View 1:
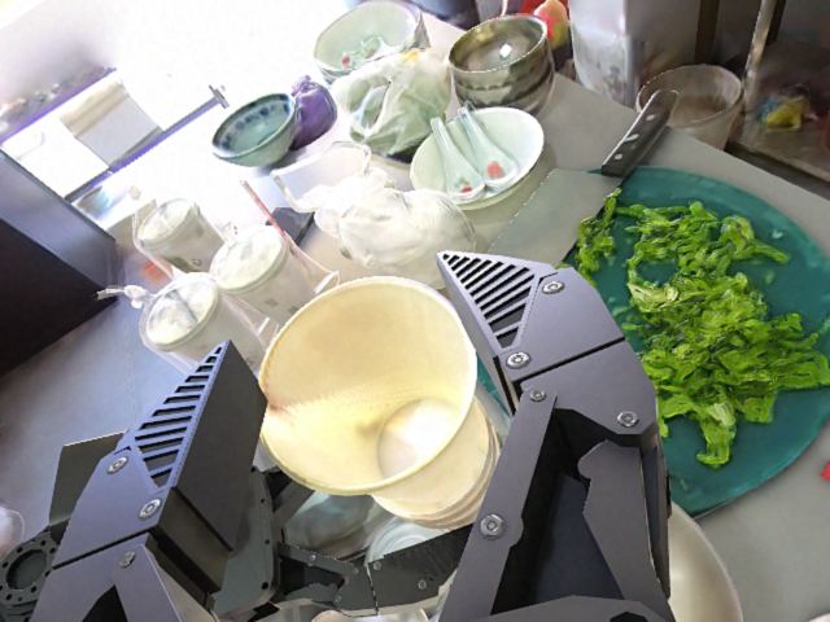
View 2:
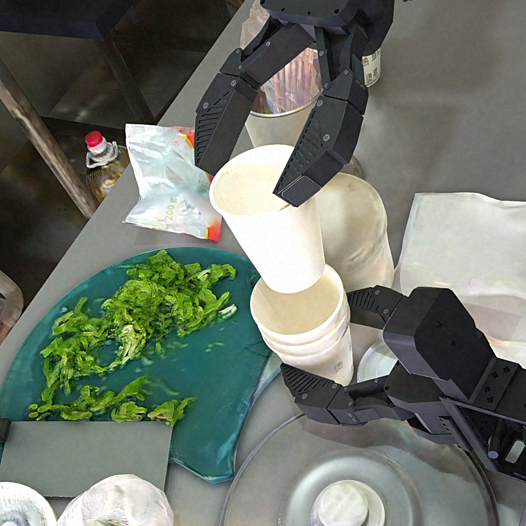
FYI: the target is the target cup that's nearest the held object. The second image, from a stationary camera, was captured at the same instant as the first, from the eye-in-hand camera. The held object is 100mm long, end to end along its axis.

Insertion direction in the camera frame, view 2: [0.27, 0.59, 0.76]
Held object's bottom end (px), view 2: (294, 269)
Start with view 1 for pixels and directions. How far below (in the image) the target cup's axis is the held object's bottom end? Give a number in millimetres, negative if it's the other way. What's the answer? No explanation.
+10.7
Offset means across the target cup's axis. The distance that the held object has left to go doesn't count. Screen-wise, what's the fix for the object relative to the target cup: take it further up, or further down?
Take it further up on the screen.
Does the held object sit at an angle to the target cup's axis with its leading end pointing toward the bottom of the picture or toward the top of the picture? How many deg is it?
3° up
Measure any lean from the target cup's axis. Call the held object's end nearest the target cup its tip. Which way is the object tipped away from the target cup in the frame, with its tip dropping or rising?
rising
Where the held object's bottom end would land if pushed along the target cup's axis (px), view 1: (438, 460)
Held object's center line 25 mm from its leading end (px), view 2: (286, 248)
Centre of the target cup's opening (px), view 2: (296, 296)
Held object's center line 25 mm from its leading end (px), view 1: (414, 435)
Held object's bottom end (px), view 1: (427, 449)
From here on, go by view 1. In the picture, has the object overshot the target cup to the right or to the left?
It has overshot to the right.
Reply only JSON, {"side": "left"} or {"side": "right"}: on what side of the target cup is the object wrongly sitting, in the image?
{"side": "right"}
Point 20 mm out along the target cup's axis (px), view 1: (409, 430)
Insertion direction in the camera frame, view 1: [0.35, 0.54, 0.77]
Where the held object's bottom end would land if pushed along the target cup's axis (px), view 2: (299, 282)
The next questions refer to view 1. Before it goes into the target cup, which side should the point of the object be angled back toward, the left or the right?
It should be angled back toward the right.
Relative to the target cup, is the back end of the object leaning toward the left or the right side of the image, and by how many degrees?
Toward the right side, 6 degrees
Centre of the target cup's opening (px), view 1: (422, 442)
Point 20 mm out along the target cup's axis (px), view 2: (290, 282)
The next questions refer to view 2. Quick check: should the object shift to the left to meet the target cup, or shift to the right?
It should shift to the left.
